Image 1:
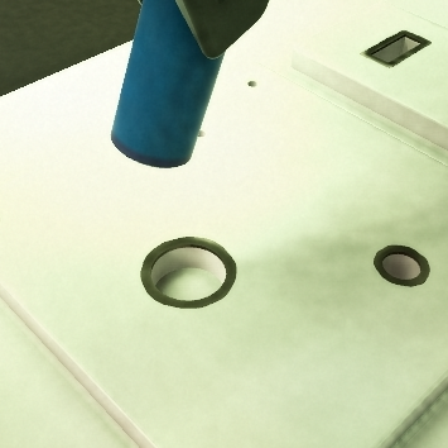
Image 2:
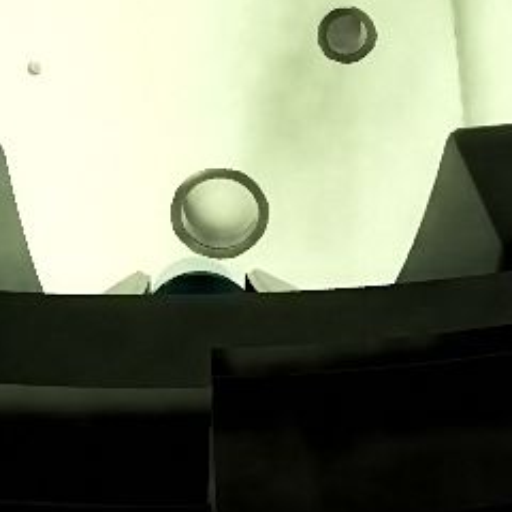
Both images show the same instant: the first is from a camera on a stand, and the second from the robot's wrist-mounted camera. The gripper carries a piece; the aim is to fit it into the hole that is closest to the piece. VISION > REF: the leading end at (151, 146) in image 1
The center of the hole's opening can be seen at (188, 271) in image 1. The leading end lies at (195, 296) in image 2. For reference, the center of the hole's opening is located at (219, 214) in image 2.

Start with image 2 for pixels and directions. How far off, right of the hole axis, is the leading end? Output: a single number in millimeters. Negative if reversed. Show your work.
Leading end at (195, 296), hole at (219, 214)
Gap along the axis ≈ 35.5 mm
Pushed straight in, it lands at (201, 236)
Its miss has a component of 16.4 px left
Scale that way ≈ 4.53 px/mm
Offset = 16.4 / 4.53 = 3.6 mm
Answer: -3.6
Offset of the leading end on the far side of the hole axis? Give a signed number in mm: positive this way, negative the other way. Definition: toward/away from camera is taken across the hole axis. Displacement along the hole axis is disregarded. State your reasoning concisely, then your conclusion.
Image 2: leading end at (195, 296), hole at (219, 214)
Image 1: leading end at (151, 146), hole at (188, 271)
Let g be the gap along the axis, d the offset away from image 2's camera, and s the offset to the right in image 2
s ≈ -3.6 mm
In image 2 it looks 16.4 mm out along the axis: 0.32 g + 0.95 d + 0.02 s = 16.4
In image 1 it looks 24.1 mm out along the axis: 0.67 g - 0.37 d - 0.64 s = 24.1
Solving: g = 35.5 mm, d = 5.4 mm
Answer: +5.4
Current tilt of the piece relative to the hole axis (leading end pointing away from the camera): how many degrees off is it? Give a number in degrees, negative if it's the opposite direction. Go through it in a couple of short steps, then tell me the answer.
If it were straight, the piece would be seen about 23° from end-on
It's seen about 5° from end-on
Its rear end leans 23 - 5 = 18° toward the camera, so its leading end points away from the camera
Answer: +18
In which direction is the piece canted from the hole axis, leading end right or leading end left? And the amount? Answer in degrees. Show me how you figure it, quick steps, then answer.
Leading end at (195, 296)
10 mm back along its center line: (196, 301)
If it were straight, that would be at (193, 317)
The difference has a component of 1.6 px right
At about 5.64 px/mm, that's 1.6 / 5.64 = 0.3 mm
Its rear end leans asin(0.3 / 10) = 2° that way, so its leading end points left
Answer: left, 2 degrees
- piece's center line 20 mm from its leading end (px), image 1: (178, 50)
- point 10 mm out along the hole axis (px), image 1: (187, 240)
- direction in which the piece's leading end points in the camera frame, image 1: [-0.29, 0.78, 0.55]
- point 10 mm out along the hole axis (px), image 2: (219, 228)
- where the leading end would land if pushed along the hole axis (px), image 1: (159, 271)
